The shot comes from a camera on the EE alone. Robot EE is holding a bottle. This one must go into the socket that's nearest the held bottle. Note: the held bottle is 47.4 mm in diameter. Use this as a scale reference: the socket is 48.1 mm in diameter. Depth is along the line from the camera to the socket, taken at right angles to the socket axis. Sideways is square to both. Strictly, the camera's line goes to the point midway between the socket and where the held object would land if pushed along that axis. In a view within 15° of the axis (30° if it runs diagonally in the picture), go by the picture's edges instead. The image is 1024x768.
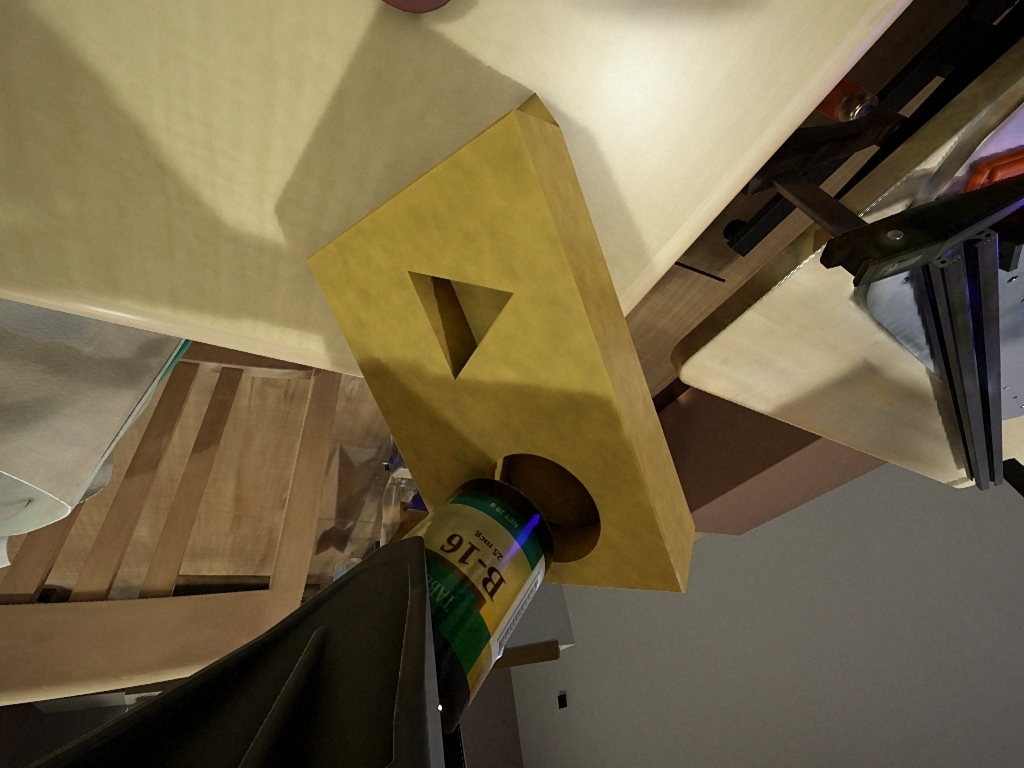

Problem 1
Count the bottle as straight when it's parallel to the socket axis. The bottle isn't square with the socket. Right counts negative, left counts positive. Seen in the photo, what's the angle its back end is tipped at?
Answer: 2°
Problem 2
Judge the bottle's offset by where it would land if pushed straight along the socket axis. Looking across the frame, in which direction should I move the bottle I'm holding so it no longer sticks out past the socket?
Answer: To the right.
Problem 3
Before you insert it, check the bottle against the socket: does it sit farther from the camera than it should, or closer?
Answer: Farther
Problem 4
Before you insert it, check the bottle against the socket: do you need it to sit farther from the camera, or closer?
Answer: Closer
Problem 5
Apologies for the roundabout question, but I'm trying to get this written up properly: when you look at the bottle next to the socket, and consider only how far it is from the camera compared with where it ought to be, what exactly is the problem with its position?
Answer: It's too far from the camera
